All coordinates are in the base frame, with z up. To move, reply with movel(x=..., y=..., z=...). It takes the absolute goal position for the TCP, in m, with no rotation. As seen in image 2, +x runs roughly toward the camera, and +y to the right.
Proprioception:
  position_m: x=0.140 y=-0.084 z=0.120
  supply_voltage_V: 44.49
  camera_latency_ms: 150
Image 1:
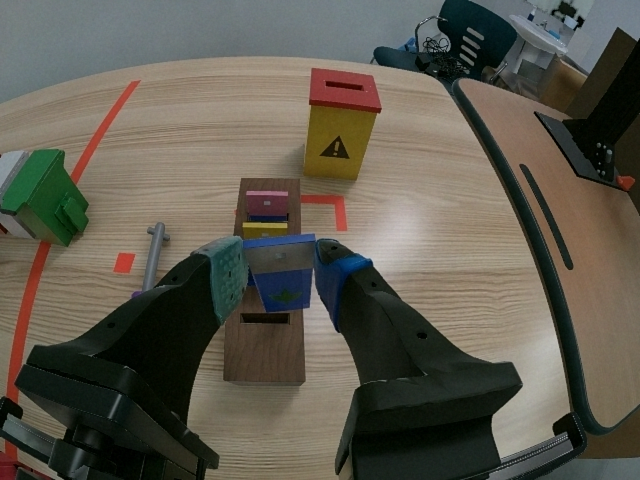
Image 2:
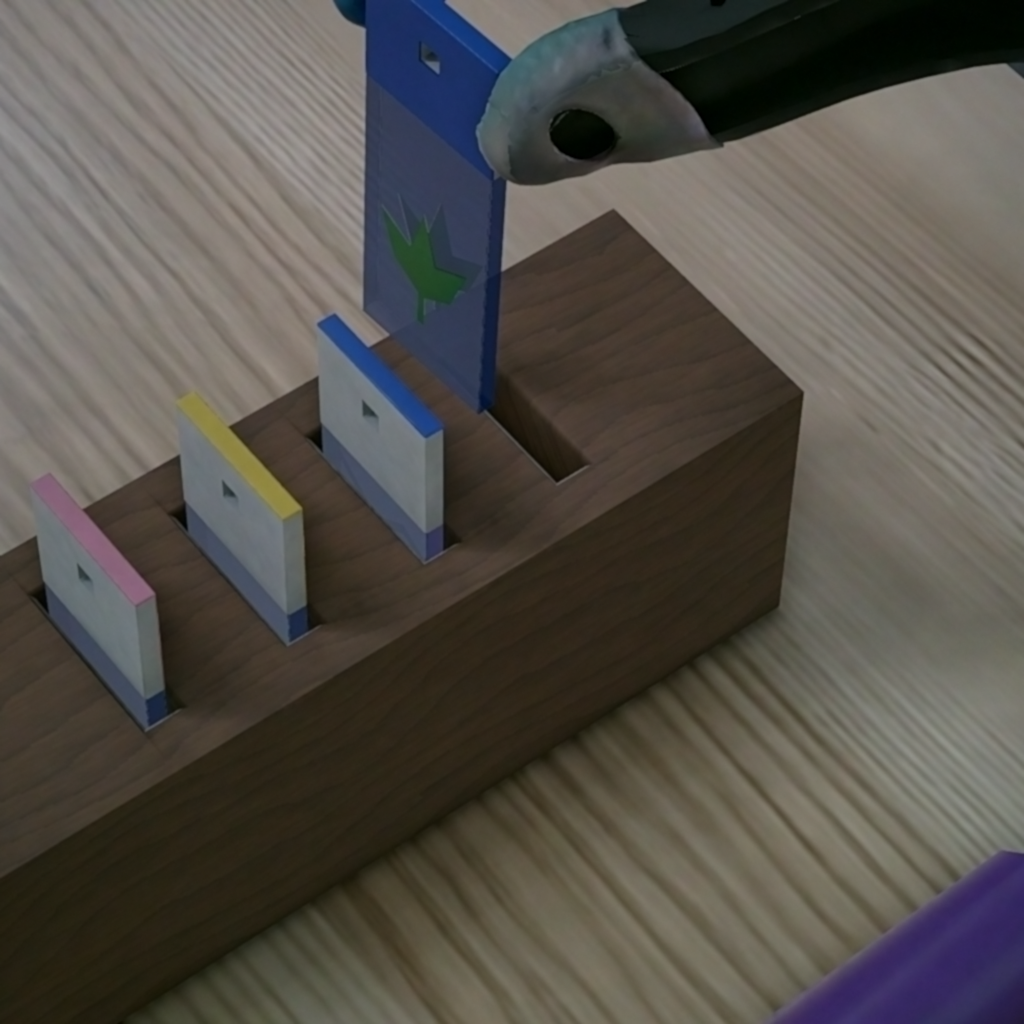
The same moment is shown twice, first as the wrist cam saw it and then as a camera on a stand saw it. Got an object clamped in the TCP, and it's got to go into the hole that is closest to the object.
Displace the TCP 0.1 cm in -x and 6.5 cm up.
movel(x=0.139, y=-0.084, z=0.185)
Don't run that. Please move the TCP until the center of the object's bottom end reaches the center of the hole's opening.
movel(x=0.147, y=-0.071, z=0.117)
